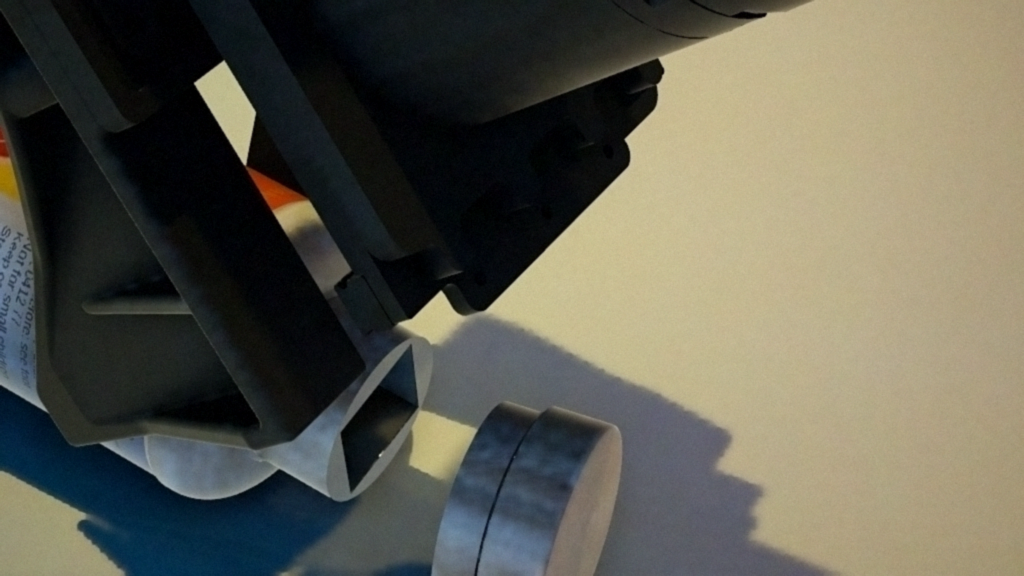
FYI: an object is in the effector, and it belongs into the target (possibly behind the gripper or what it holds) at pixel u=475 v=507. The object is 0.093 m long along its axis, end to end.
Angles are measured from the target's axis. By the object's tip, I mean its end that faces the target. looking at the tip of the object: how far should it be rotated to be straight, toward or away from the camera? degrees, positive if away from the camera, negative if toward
+3°

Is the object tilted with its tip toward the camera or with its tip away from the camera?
It's tilted 3° with its tip toward the camera.

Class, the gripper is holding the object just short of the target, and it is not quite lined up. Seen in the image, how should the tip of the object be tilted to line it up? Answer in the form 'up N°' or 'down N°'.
up 11°

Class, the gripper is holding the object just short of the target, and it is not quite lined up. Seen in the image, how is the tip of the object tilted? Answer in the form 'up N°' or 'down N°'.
down 11°

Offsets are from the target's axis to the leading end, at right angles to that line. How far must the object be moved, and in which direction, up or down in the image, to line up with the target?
9.1 mm down

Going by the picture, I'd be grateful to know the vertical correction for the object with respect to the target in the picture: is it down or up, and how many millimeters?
Down, 9.1 mm

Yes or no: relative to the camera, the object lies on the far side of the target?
Yes

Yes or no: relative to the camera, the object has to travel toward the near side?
Yes
